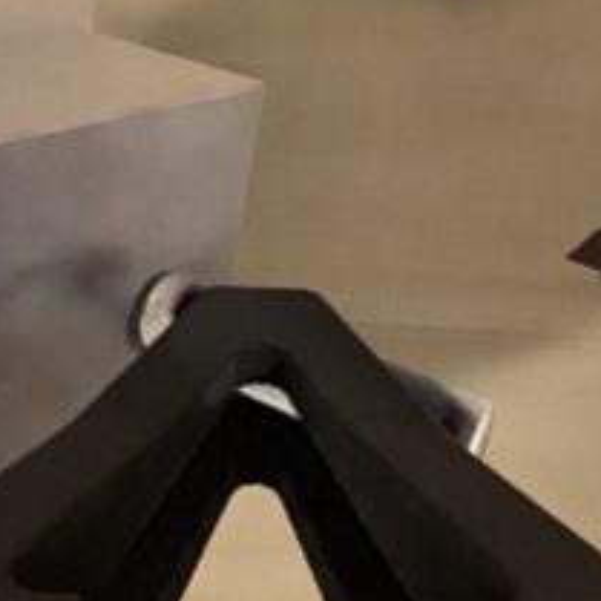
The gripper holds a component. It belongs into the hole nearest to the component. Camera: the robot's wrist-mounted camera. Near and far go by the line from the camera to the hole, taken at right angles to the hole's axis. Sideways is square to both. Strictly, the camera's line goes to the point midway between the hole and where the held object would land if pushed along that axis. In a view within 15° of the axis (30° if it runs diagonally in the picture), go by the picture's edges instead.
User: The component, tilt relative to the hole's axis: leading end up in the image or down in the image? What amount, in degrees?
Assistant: Up, 0.1°

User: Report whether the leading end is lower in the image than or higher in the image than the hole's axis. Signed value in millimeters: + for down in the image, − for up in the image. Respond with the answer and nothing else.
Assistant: -0.7
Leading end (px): [156, 307]
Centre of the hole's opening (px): [153, 312]
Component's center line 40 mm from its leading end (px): [443, 432]

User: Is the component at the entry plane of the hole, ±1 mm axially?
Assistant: Yes
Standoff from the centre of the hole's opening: 0.3 mm
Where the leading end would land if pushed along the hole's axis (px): [154, 306]
